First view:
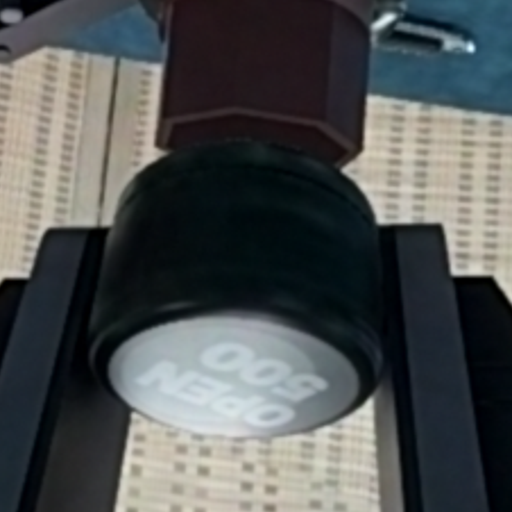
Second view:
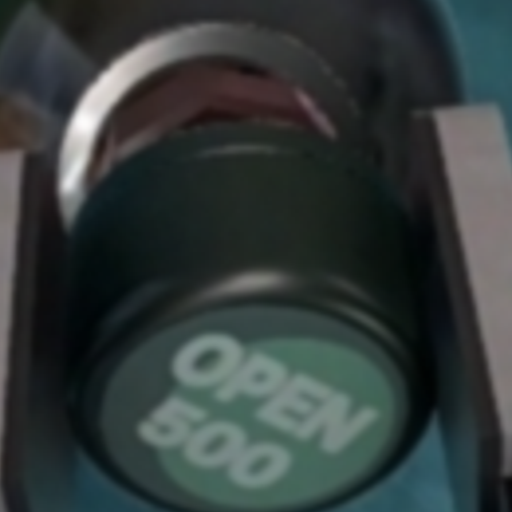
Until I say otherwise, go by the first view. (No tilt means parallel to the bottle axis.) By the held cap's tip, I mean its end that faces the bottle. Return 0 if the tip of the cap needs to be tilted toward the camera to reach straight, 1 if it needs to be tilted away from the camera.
0
